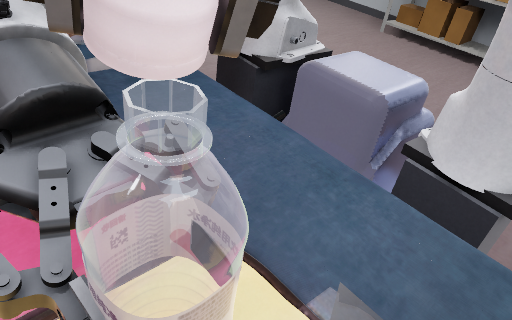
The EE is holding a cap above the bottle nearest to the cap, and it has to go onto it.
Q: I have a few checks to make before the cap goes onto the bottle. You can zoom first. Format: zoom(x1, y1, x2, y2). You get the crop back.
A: zoom(50, 0, 260, 210)
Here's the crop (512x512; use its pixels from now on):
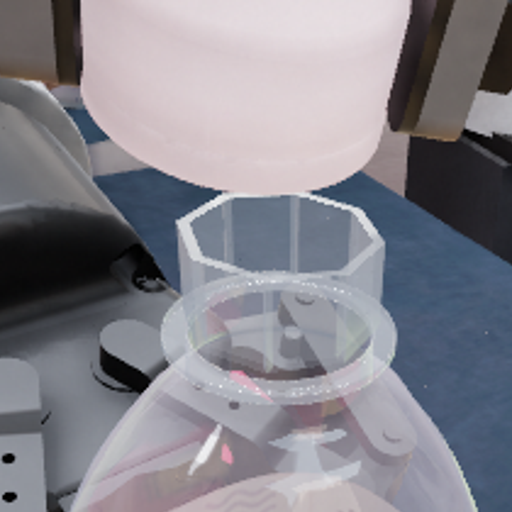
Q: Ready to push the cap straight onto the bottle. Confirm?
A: No. Swing the cap's rear end 7 degrees left and 16 degrees away from the camera, pivoting on its bottom. Move the cap 4.8 mm right and 7.4 mm away from the camera. Then slide it straight on.
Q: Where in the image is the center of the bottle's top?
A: (282, 231)
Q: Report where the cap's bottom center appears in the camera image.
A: (238, 98)
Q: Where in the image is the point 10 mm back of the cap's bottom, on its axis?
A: (247, 16)
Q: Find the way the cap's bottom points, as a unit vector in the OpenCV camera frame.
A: [-0.30, 0.61, 0.73]
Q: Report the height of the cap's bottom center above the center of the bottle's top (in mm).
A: 19.9 mm
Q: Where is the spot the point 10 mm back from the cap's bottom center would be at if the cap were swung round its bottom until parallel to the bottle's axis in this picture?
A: (235, 3)
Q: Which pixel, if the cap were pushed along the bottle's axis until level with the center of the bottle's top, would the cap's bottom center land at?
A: (243, 258)
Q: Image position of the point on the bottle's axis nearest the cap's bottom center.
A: (281, 79)
